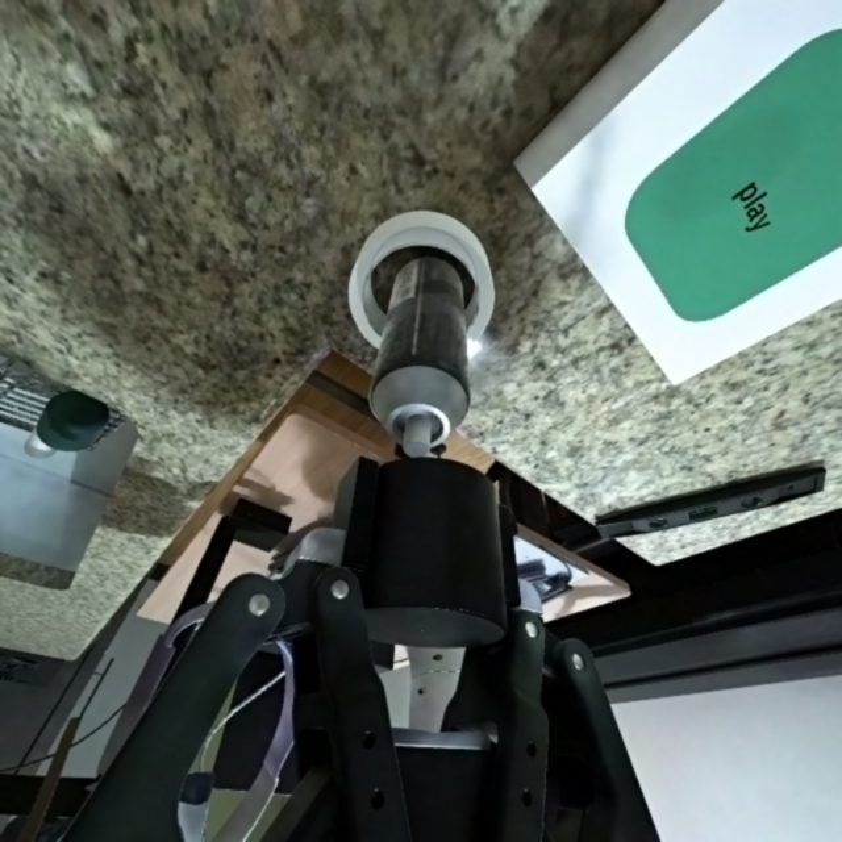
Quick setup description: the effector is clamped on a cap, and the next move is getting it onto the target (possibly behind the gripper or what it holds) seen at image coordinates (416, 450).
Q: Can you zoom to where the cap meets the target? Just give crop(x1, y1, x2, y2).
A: crop(290, 360, 530, 600)
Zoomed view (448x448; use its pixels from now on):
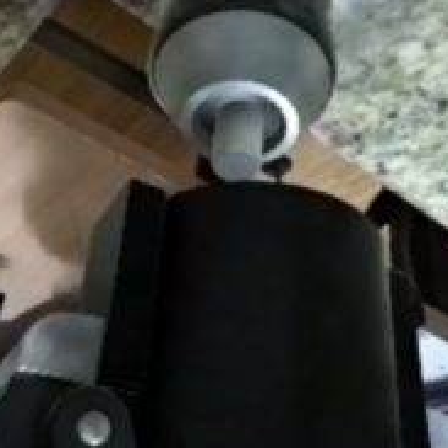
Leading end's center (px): (259, 252)
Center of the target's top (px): (236, 167)
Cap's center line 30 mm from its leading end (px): (251, 402)
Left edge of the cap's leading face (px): (135, 244)
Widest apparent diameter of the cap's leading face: 251 px
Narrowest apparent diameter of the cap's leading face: 129 px
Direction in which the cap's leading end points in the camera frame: [0.06, -0.75, 0.66]
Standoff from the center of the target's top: 25.9 mm
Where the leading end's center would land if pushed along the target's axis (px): (262, 159)
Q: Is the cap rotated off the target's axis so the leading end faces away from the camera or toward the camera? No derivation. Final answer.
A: Toward
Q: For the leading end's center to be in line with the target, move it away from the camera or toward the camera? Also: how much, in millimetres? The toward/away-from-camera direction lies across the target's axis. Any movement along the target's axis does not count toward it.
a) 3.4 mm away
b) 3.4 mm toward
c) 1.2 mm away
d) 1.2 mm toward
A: a
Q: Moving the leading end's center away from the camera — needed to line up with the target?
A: Yes
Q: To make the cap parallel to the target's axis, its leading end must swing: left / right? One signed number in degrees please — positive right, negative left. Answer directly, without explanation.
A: -1
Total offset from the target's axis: 7.0 mm
